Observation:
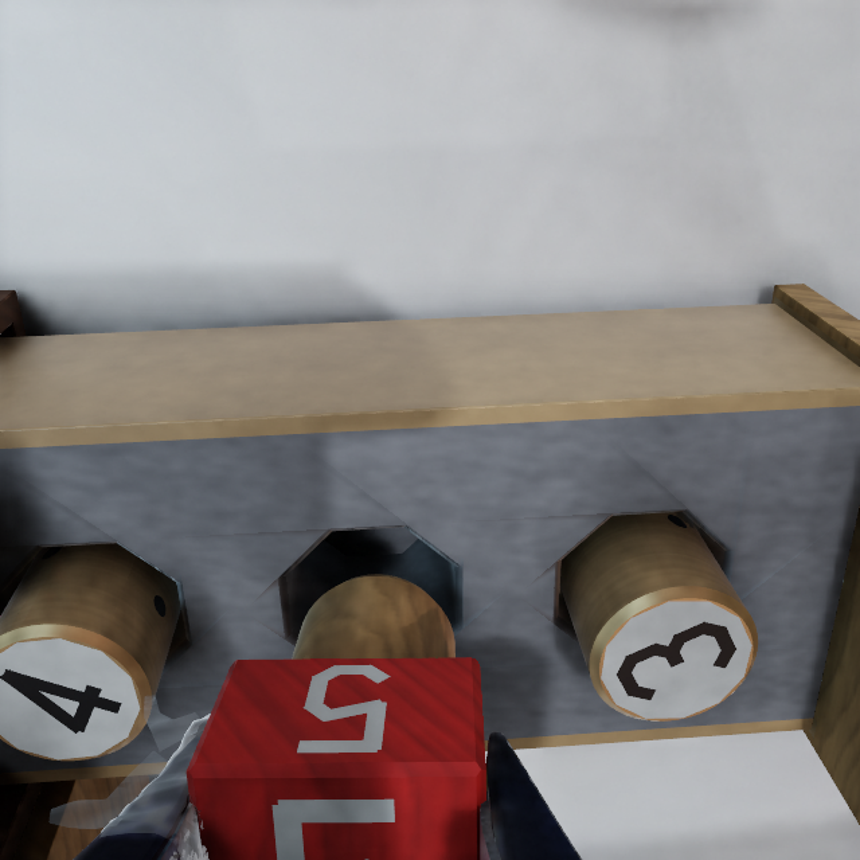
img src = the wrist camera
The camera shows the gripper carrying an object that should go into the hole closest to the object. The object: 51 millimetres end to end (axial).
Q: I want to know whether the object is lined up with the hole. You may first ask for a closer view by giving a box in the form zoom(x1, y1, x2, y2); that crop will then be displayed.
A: zoom(80, 360, 580, 860)
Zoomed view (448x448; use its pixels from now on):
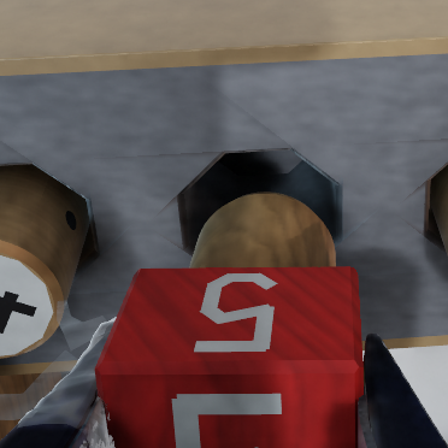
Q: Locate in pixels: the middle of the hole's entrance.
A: [261, 218]
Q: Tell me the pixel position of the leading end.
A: [267, 245]
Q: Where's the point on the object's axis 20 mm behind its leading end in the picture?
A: [257, 314]
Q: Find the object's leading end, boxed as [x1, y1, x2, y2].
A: [205, 188, 330, 299]
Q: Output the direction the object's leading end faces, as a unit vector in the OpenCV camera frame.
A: [0.02, -0.30, 0.95]
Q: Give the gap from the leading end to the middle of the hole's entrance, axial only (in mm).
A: 4.5
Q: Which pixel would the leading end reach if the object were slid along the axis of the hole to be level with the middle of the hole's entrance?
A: [267, 229]
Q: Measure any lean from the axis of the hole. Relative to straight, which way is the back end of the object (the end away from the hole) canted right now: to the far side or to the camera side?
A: Camera side
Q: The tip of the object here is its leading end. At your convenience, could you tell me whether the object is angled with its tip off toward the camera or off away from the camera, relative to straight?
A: Away
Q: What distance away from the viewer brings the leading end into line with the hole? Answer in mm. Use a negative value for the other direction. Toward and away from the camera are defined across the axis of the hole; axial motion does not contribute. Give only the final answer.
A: -2.4
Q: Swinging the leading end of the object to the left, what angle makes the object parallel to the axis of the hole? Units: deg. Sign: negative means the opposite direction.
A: 5.1
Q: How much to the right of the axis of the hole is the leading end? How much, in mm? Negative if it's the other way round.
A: 0.9
